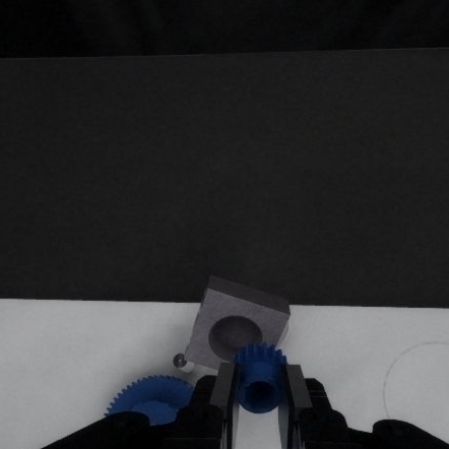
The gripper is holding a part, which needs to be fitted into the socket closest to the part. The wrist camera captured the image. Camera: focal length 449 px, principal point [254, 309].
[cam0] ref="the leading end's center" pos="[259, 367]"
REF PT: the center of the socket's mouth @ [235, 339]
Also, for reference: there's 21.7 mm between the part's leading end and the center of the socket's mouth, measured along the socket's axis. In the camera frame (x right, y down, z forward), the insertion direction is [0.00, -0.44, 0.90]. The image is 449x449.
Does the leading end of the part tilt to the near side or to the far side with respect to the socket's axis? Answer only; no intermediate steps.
Far side
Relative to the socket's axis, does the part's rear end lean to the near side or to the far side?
Near side
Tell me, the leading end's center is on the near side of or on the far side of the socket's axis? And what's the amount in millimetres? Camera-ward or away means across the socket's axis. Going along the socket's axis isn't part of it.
Near side, 0.6 mm
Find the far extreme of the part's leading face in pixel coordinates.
[258, 392]
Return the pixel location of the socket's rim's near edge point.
[236, 315]
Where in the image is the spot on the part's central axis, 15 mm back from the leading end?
[259, 387]
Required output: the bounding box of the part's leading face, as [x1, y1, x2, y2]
[230, 341, 288, 392]
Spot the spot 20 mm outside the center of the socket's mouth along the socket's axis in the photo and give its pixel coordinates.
[233, 365]
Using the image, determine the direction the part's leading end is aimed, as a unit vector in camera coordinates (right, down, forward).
[0.01, -0.35, 0.94]
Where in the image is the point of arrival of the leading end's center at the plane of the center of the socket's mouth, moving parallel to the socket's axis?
[259, 339]
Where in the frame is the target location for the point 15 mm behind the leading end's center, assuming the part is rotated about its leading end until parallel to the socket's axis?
[260, 390]
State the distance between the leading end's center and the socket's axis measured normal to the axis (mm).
10.1 mm
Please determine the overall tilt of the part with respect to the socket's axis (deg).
6°
